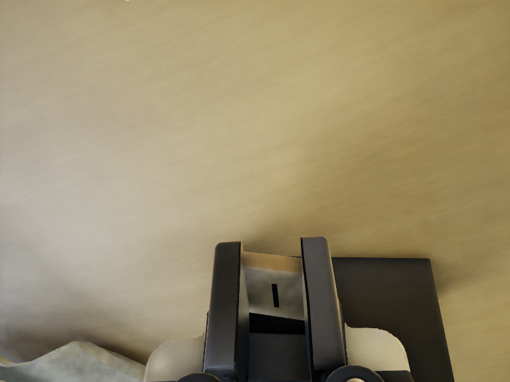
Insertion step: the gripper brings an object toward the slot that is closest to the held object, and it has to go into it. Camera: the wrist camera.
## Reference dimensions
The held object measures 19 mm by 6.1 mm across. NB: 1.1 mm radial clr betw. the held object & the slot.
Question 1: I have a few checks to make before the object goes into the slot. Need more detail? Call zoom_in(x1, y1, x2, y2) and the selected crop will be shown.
zoom_in(180, 222, 340, 382)
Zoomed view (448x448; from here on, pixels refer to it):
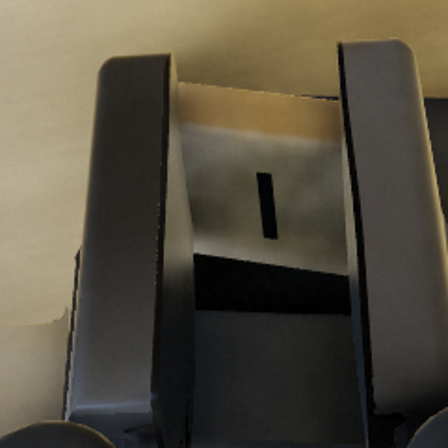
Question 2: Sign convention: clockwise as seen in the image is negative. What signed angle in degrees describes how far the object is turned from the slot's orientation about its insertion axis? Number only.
-8
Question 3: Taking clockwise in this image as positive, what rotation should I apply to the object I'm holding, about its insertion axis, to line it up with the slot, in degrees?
-8°
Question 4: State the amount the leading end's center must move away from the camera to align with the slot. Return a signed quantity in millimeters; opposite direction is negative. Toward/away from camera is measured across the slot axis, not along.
-2.5
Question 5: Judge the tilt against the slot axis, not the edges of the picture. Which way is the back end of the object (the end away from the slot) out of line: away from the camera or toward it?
Away from the camera
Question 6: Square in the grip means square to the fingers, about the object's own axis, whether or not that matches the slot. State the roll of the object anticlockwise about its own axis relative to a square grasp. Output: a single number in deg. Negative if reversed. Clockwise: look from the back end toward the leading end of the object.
-14
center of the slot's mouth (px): [281, 276]
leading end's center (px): [280, 243]
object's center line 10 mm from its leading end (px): [273, 178]
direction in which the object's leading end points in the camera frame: [0.09, 0.77, 0.63]
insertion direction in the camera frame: [0.09, 0.74, 0.67]
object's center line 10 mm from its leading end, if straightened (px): [274, 181]
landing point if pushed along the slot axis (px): [281, 255]
